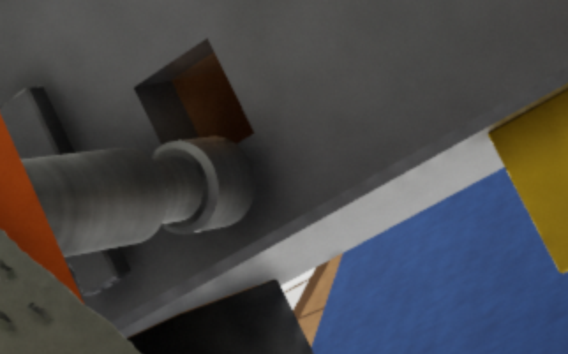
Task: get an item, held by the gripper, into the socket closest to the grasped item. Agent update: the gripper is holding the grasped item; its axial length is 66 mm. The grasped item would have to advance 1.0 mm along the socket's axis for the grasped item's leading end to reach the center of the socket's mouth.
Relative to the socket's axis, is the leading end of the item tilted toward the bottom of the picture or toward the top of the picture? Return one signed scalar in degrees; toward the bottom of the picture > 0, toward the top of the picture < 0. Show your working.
Leading end at (220, 181)
20 mm back along its center line: (78, 203)
If it were straight, that would be at (80, 217)
The difference has a component of 14.1 px toward the top of the picture
At about 12.58 px/mm, that's 14.1 / 12.58 = 1.1 mm
Its tail end leans asin(1.1 / 20) = 3° that way, so its leading end points toward the bottom of the picture
=> 3
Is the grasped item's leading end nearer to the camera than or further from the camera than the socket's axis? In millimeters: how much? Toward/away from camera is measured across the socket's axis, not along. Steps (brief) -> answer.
Leading end at (220, 181), socket at (192, 109)
Gap along the axis ≈ 1.0 mm
Pushed straight in, it lands at (227, 179)
Its miss has a component of 17.7 px nearer to the camera
Scale that way ≈ 9.31 px/mm
Offset = 17.7 / 9.31 = 1.9 mm
=> Nearer, 1.9 mm
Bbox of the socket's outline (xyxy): [133, 37, 254, 179]
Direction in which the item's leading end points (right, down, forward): [0.64, -0.10, 0.77]
